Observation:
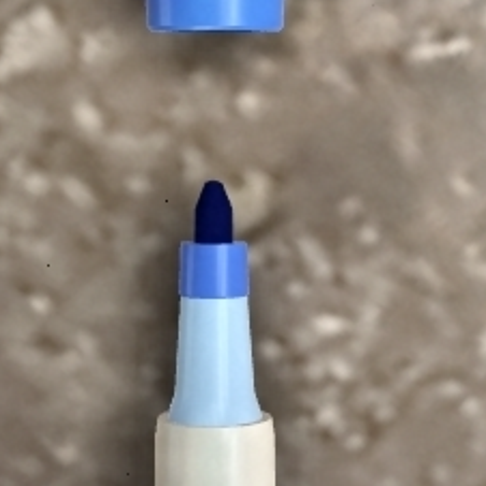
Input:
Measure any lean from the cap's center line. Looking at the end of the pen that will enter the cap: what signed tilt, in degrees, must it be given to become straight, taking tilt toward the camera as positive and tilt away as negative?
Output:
5°
